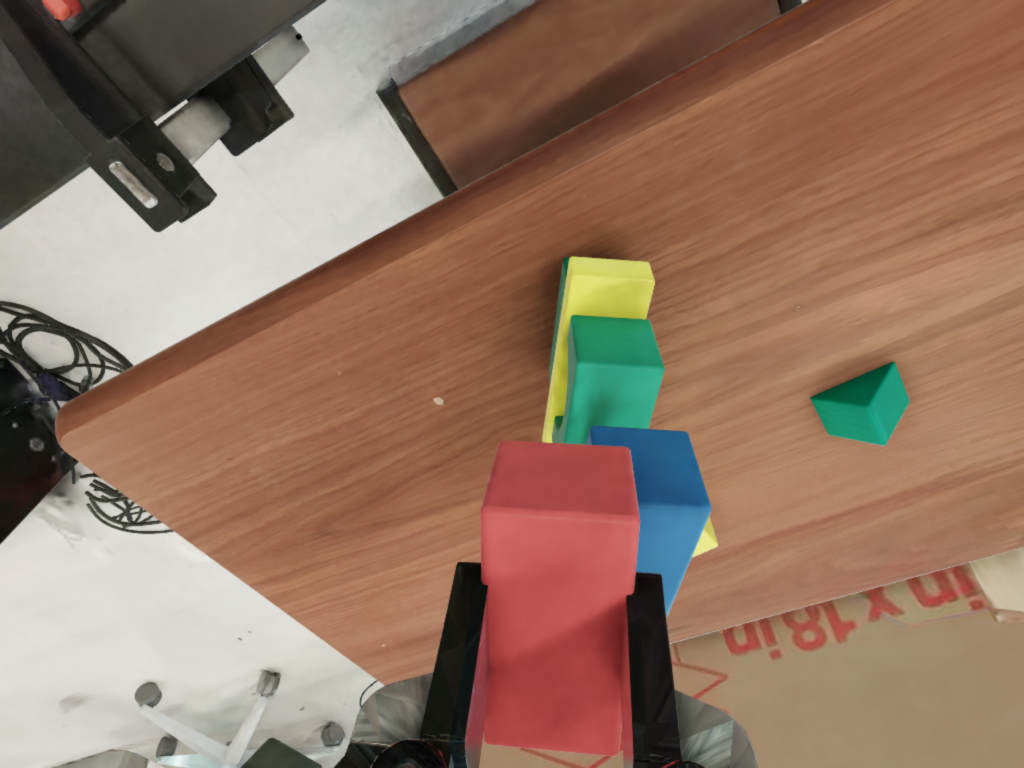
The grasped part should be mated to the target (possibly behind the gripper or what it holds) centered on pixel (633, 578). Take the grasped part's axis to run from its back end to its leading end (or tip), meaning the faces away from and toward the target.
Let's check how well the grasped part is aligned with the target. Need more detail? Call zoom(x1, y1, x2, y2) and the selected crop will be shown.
zoom(360, 250, 870, 760)
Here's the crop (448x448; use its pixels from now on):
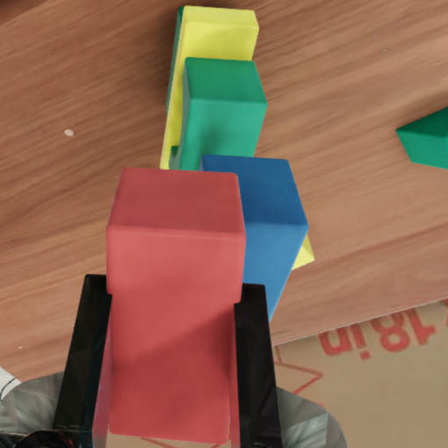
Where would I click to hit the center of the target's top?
[240, 288]
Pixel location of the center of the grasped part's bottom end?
[175, 267]
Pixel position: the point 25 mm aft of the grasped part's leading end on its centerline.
[171, 331]
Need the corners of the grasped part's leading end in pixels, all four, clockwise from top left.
[121, 165], [237, 171], [223, 357], [122, 348]
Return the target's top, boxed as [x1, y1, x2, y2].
[181, 222, 311, 341]
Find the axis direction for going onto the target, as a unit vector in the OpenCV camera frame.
[0.00, -0.63, 0.78]
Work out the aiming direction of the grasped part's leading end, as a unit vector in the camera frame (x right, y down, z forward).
[0.11, -0.37, 0.92]
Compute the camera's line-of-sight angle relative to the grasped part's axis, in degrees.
35.9°
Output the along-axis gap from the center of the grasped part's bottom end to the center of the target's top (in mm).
11.6 mm
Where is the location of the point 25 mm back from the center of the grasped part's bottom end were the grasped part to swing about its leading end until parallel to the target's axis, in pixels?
[181, 353]
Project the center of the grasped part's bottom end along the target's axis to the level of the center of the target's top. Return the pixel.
[173, 233]
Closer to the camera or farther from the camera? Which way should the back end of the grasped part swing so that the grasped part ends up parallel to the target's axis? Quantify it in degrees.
farther, 18.0°
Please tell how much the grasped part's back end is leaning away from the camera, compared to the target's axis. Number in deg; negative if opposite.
-18.0
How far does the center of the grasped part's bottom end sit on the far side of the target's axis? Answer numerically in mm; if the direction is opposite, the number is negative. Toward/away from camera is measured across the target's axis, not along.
-29.7
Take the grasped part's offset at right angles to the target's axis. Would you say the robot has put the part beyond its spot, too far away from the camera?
No
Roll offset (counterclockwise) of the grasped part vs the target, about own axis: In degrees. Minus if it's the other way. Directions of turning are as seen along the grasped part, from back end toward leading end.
5.6
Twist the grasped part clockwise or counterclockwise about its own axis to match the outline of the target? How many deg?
clockwise, 5.6°
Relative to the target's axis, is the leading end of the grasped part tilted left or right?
right
